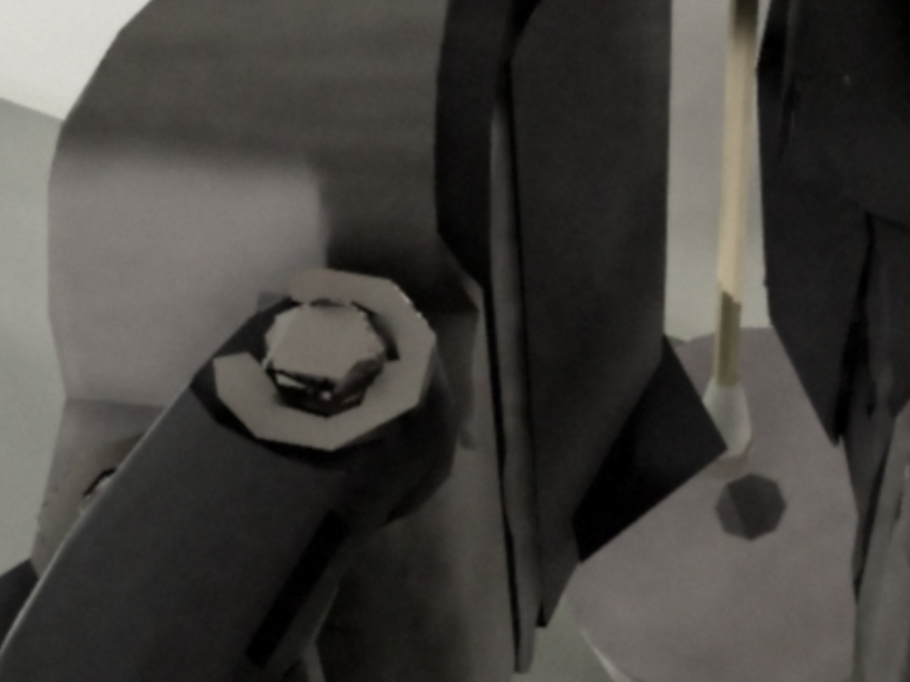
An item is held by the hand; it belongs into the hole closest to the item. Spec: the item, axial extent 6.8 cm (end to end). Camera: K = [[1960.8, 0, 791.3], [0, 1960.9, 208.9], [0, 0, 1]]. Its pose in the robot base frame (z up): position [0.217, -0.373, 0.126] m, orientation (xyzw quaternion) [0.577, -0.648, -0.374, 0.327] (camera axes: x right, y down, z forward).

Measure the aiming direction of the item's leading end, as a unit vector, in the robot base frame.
[-0.96, 0.17, 0.22]
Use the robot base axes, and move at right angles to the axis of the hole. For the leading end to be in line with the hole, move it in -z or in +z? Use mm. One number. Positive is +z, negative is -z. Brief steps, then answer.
Move right ≈ 1.3 mm, along [0.00, -0.94, -0.35]
Move away from the camera ≈ 2.9 mm, along [0.00, 0.35, -0.94]
z: 1.3 × -0.35 + 2.9 × -0.94 = -3.2 mm
Answer: -3.2
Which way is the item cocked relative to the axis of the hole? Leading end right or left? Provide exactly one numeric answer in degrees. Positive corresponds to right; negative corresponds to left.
-14
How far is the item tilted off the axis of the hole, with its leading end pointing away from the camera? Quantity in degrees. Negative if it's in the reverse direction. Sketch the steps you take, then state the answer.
Leading end at (721, 468)
50 mm back along its center line: (743, 48)
If it were straight, that would be at (607, 174)
The difference has a component of 87.2 px away from the camera
At about 12.13 px/mm, that's 87.2 / 12.13 = 7.2 mm
Its rear end leans asin(7.2 / 50) = 8° that way, so its leading end points toward the camera
Answer: -8
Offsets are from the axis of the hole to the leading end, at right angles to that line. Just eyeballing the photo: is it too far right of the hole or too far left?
It's too far left.
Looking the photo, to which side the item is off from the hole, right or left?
Left
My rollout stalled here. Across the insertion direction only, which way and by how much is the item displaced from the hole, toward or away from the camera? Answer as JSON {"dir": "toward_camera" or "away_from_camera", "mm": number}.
{"dir": "toward_camera", "mm": 2.9}
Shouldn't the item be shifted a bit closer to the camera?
No
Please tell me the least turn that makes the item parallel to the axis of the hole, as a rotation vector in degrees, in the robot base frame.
[0, -13, 10]
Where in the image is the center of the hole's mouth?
(750, 506)
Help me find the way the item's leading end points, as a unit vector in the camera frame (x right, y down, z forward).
[-0.06, 0.68, 0.73]
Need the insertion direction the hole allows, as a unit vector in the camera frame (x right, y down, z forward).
[0.12, 0.50, 0.86]
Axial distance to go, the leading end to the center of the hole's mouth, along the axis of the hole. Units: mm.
17.0 mm
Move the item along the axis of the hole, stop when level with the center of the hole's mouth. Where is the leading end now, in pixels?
(747, 538)
